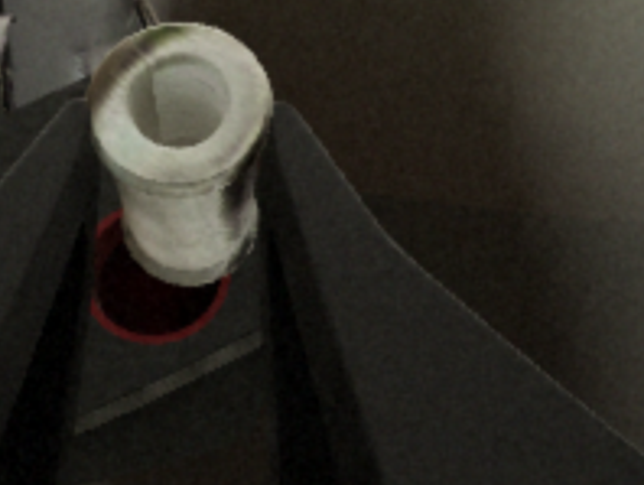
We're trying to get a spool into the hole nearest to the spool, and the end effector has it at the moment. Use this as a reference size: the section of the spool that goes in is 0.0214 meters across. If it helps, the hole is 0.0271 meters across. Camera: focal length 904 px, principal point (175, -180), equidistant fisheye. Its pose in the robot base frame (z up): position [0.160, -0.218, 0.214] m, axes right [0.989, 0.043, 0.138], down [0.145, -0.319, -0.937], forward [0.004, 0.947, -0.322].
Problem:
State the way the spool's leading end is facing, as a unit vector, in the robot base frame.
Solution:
[0.15, 0.50, -0.85]

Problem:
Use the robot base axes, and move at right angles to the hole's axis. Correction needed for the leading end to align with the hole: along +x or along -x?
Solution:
-x

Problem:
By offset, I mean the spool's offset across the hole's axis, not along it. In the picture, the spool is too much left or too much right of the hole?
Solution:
Too much right

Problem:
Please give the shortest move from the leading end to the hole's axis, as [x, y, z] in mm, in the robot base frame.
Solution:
[-8.7, 0.3, -1.3]

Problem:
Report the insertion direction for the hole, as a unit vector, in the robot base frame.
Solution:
[0.15, 0.51, -0.85]
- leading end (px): (190, 223)
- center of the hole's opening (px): (153, 271)
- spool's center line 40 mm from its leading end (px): (177, 134)
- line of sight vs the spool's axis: 16°
